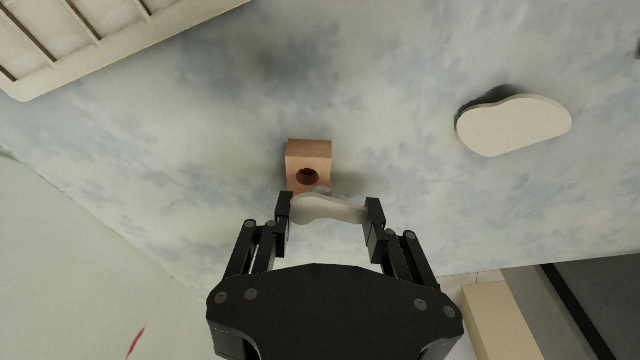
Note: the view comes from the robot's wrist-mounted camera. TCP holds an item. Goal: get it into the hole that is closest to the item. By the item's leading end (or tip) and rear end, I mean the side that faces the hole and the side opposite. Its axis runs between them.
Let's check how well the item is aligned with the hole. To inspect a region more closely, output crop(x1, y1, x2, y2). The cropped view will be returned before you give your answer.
crop(260, 130, 360, 230)
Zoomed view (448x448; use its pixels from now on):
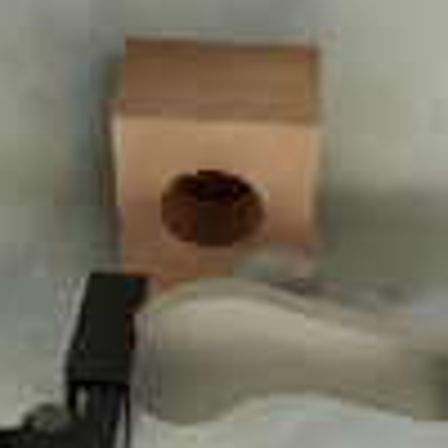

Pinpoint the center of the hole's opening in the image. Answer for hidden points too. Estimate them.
(211, 210)

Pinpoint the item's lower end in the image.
(279, 266)

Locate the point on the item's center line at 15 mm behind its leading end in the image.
(279, 355)

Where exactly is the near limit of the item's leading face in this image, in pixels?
(282, 237)

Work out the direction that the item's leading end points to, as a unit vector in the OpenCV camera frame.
[0.01, -0.69, 0.72]

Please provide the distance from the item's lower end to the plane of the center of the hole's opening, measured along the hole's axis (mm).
8.9 mm

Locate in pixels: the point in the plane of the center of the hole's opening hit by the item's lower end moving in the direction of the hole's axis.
(280, 220)

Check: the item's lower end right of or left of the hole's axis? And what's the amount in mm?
Right, 9.5 mm

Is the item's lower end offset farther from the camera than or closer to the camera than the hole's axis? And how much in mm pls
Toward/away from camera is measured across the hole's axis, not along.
Farther, 1.0 mm
